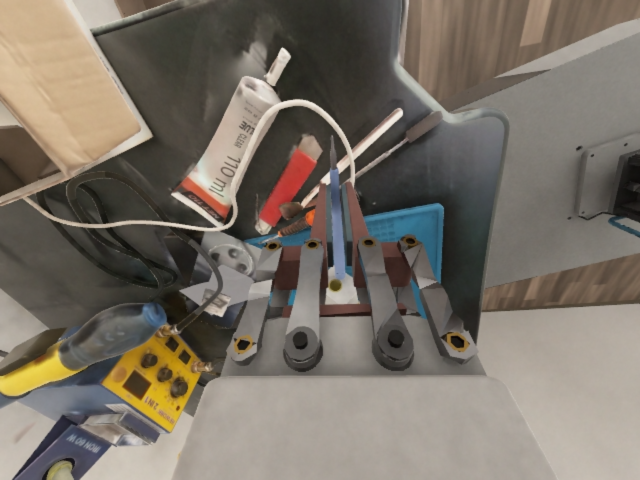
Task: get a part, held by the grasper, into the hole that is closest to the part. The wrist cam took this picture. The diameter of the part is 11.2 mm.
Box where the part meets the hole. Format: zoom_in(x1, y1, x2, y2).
zoom_in(280, 230, 380, 330)
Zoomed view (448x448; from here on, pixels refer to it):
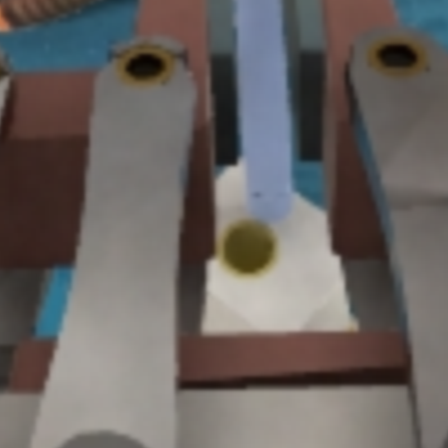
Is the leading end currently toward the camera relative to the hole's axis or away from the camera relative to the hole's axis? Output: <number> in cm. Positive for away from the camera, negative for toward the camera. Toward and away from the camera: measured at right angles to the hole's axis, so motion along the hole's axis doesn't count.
0.8
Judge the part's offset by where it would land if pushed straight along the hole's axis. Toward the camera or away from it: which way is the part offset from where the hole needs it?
Away
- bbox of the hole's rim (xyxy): [222, 225, 273, 273]
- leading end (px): (270, 206)
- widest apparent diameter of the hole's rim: 51 px
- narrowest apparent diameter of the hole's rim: 48 px
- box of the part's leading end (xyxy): [246, 186, 293, 226]
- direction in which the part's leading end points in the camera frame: [0.10, 0.67, 0.74]
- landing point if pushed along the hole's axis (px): (270, 214)
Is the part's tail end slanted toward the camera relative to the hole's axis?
no
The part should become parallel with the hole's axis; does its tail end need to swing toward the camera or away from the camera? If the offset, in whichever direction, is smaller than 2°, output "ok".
toward
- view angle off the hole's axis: 22.9°
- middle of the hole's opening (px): (247, 248)
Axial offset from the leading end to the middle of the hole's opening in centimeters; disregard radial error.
Unclear from this far: roughly 0 to 1.5 cm. A closer look would settle it.
